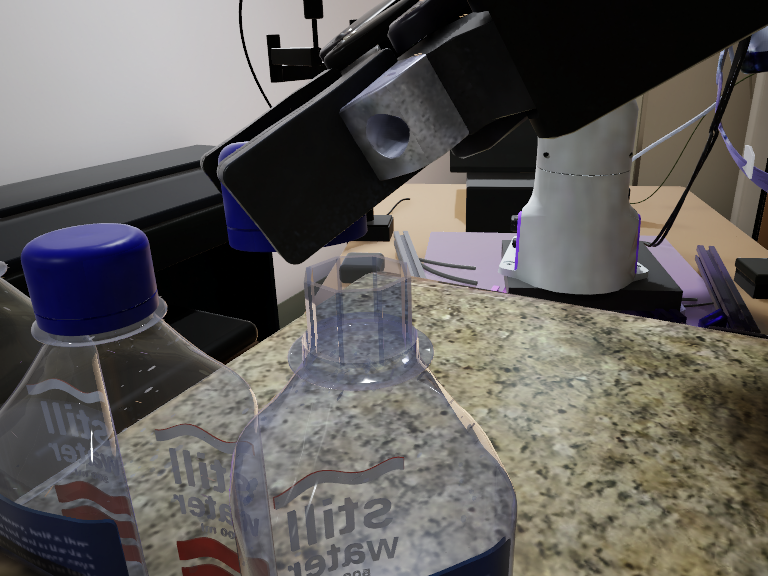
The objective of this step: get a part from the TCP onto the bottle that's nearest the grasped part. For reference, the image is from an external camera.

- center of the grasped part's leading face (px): (299, 237)
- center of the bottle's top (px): (357, 272)
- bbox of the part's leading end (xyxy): [229, 225, 367, 252]
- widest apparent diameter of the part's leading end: 139 px
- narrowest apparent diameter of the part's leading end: 23 px
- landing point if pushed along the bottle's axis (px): (302, 269)
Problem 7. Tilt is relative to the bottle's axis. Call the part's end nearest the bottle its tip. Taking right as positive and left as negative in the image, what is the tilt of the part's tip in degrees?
1.9°
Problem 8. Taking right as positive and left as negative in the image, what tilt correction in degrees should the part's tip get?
-1.9°
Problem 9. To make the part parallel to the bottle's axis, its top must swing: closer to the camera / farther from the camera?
closer
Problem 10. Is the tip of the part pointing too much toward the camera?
Yes
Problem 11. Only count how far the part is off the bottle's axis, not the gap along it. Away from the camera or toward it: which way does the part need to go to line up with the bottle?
toward
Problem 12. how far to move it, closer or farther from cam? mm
closer, 4.1 mm
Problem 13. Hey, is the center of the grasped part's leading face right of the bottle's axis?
no
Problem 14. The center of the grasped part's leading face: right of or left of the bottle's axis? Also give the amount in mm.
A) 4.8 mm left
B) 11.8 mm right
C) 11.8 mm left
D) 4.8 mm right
C
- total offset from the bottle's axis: 12.5 mm
